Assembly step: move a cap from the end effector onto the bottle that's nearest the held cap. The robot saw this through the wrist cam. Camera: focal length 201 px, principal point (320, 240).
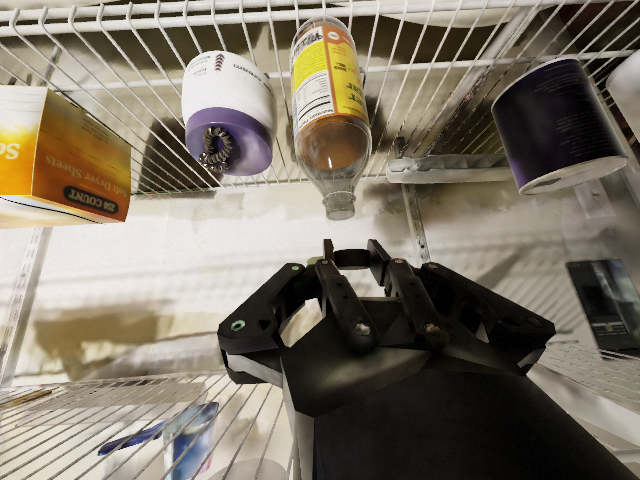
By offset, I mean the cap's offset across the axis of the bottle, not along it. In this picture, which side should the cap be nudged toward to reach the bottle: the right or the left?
It should be nudged toward the left.
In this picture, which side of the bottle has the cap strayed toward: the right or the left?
It has strayed toward the right.
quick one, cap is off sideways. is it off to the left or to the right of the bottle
to the right
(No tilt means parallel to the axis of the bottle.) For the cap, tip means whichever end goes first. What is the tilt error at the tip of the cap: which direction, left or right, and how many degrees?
Right, 3°
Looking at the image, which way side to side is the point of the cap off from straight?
Right
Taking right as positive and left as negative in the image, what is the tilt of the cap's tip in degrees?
3°
